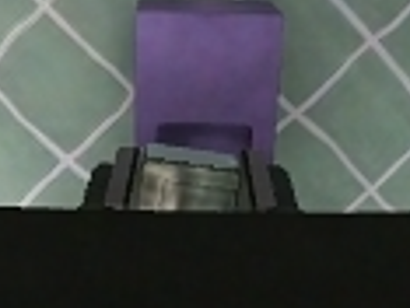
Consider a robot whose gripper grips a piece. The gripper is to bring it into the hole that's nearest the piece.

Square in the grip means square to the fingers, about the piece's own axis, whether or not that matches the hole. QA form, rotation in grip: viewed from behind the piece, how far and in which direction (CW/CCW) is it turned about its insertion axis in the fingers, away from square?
8° CW
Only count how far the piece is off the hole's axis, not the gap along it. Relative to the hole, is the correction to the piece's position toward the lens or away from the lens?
Toward the lens
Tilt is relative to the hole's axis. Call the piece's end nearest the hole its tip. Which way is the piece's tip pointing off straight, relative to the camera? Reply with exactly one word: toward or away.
away
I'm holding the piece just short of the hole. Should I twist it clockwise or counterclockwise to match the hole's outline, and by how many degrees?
Counterclockwise, 8 degrees.
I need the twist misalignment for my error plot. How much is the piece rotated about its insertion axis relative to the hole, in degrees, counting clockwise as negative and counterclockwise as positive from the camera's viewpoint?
-8°
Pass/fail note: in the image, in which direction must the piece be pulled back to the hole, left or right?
Right
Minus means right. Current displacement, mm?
6.9 mm
